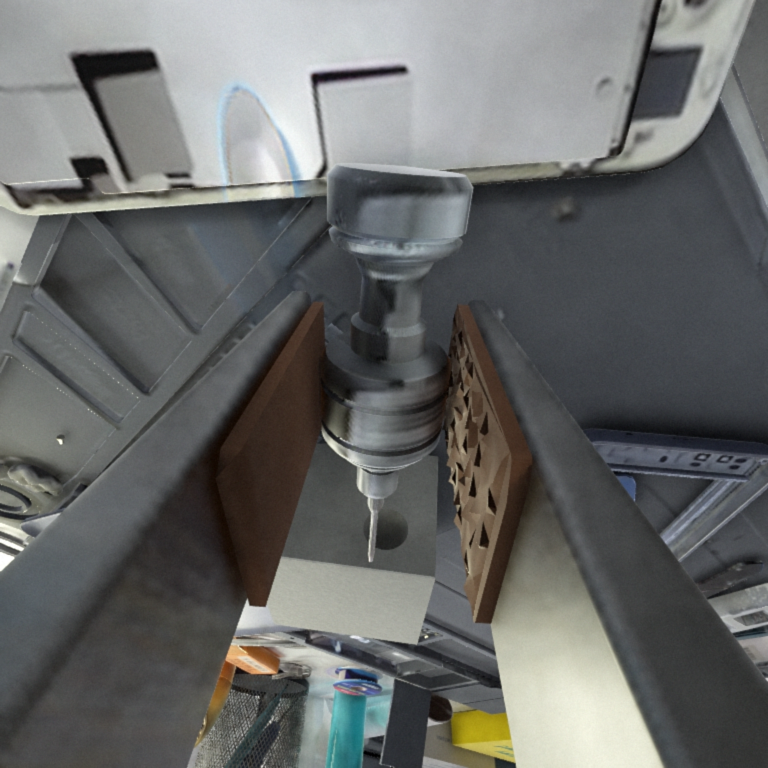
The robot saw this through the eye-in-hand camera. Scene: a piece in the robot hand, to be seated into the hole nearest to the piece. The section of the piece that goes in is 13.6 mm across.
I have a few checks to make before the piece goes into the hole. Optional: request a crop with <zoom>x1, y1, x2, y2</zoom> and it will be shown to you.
<zoom>230, 368, 630, 768</zoom>
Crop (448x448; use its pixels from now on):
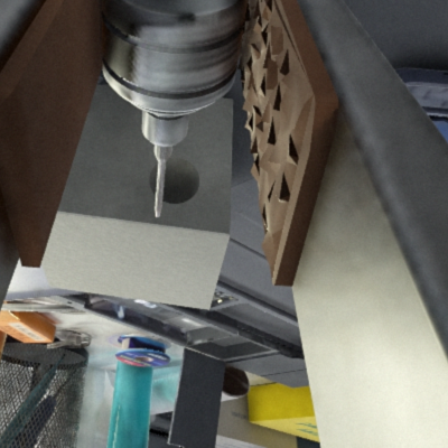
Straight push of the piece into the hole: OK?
No. Swing the piece's back end 11.8 degrees to the near side, pivoting on its leading end. Move the piece 3.7 mm right and 18.0 mm to the far side. Then push it straight in.
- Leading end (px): (157, 216)
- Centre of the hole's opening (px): (174, 179)
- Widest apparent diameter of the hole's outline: 51 px
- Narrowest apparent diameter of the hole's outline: 46 px
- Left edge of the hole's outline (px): (149, 178)
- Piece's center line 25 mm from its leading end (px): (164, 138)
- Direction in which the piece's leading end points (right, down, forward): [-0.07, 0.86, 0.50]
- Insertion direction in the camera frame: [-0.04, 0.74, 0.67]
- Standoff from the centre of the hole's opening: 14.9 mm
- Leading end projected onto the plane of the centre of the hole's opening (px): (156, 243)
